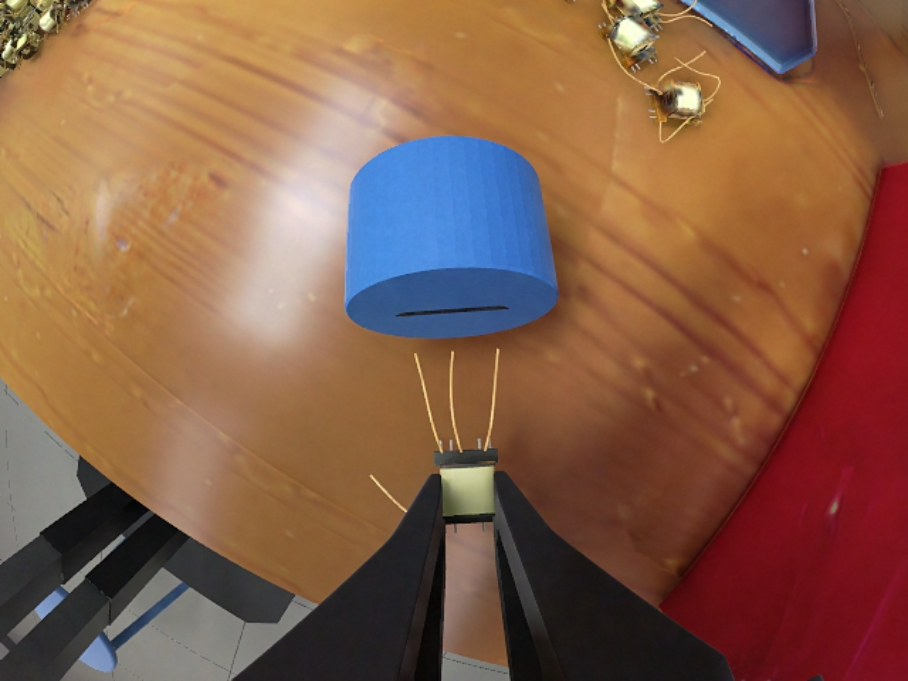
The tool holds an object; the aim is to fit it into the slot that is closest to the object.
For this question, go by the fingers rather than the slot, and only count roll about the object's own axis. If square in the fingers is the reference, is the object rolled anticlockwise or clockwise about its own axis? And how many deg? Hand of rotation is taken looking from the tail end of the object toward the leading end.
clockwise, 1°

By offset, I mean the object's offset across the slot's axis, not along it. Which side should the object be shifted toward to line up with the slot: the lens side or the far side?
the lens side

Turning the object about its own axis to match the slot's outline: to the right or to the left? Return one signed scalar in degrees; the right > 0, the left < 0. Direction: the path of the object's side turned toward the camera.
-1

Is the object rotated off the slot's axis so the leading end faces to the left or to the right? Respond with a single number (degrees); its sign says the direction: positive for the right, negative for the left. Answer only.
1

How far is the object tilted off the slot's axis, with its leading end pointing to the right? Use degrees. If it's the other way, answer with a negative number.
1

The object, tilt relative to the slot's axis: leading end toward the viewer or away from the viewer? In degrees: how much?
toward, 1°
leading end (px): (456, 350)
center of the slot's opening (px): (452, 310)
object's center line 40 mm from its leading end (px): (464, 503)
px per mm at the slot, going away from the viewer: 1.3
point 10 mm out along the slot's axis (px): (454, 351)
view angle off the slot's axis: 72°
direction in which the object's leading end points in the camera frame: [-0.05, -0.97, 0.24]
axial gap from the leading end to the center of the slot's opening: 7 mm
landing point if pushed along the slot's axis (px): (455, 325)
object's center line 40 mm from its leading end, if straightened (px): (466, 503)
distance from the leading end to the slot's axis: 12 mm
